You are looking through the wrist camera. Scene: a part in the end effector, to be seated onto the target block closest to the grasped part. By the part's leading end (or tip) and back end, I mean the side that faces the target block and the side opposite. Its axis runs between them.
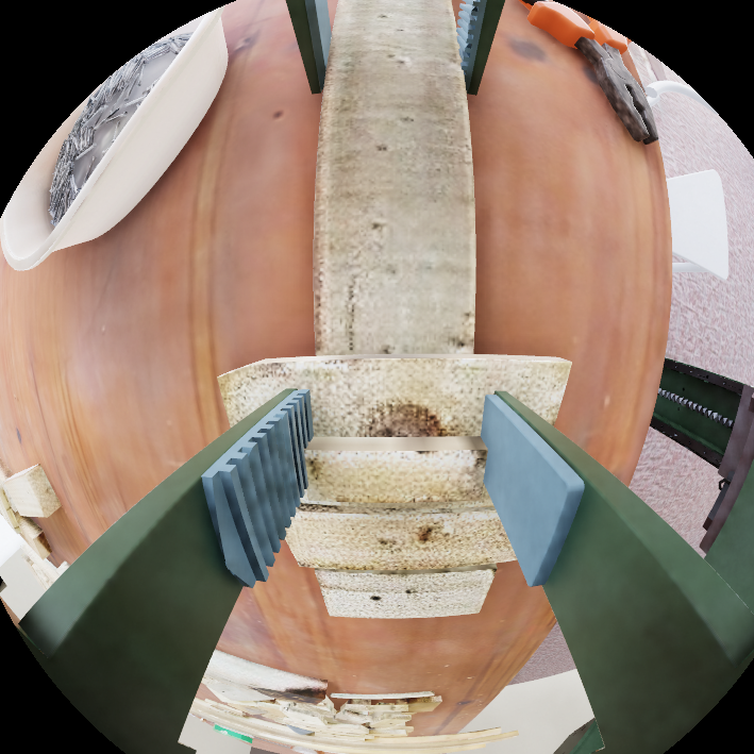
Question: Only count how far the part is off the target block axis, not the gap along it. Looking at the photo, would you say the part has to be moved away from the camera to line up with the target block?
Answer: No
